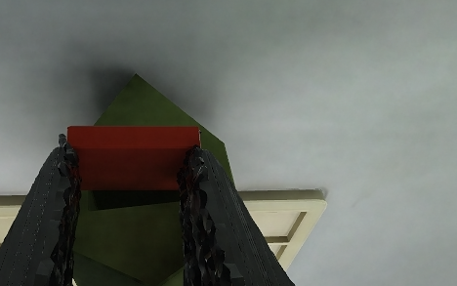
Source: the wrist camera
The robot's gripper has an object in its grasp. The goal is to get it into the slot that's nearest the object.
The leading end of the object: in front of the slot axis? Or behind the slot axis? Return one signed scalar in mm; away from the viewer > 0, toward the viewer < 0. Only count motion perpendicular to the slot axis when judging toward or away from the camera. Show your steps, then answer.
Leading end at (128, 180), slot at (146, 190)
Gap along the axis ≈ 6.6 mm
Pushed straight in, it lands at (131, 196)
Its miss has a component of 3.2 px toward the viewer
Scale that way ≈ 3.28 px/mm
Offset = 3.2 / 3.28 = 1.0 mm
So: -1.0

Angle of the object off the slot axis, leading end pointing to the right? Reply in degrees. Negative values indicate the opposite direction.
-7

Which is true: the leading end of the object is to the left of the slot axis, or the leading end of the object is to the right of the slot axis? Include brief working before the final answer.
Leading end at (128, 180), slot at (146, 190)
Gap along the axis ≈ 6.6 mm
Pushed straight in, it lands at (131, 196)
Its miss has a component of 15.6 px to the left
Scale that way ≈ 3.94 px/mm
Offset = 15.6 / 3.94 = 4.0 mm
So: left

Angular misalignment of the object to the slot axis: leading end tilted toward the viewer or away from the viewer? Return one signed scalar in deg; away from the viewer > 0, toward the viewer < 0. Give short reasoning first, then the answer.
If it were straight, the object would be seen about 37° from end-on
It's seen about 19° from end-on
Its tail end leans 37 - 19 = 18° toward the viewer, so its leading end points away from the viewer
So: +18
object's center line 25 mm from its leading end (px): (133, 138)
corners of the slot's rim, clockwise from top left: (88, 182), (202, 169), (208, 198), (87, 211)
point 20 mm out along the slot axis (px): (137, 138)
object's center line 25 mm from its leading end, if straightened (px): (112, 108)
